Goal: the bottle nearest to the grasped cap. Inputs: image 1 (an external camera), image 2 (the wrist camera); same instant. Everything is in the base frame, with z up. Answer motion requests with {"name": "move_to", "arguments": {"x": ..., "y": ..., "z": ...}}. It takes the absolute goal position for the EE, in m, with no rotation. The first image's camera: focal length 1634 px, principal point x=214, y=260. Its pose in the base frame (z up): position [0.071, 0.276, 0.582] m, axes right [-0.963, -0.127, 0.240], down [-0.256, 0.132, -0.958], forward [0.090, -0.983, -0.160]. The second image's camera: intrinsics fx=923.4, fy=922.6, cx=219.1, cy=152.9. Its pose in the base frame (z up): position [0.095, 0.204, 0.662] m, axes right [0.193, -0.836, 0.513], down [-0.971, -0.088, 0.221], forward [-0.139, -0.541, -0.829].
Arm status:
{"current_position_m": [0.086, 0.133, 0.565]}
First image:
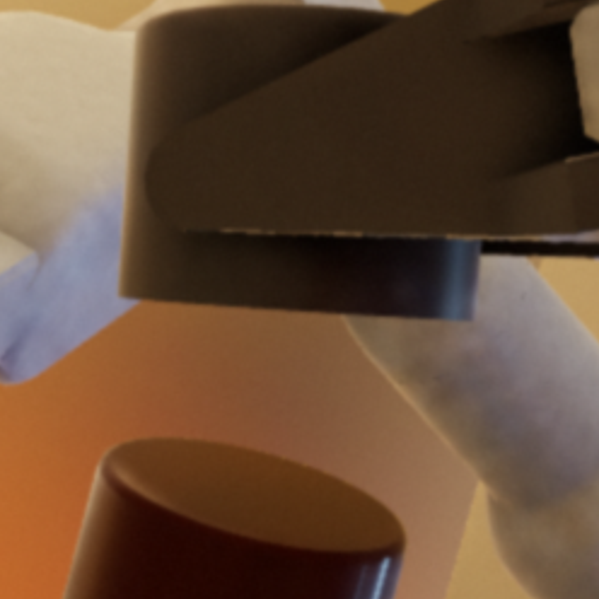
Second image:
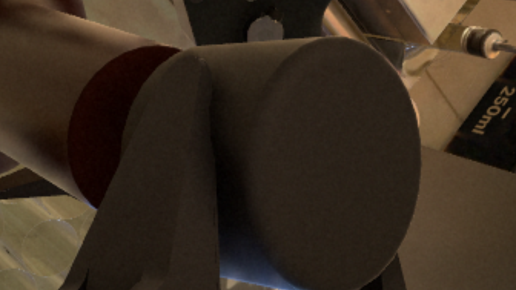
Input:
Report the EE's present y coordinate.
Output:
0.133 m

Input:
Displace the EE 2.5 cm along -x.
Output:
{"name": "move_to", "arguments": {"x": 0.061, "y": 0.133, "z": 0.565}}

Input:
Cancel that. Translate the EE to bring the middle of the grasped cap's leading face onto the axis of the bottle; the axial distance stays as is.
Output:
{"name": "move_to", "arguments": {"x": 0.085, "y": 0.133, "z": 0.565}}
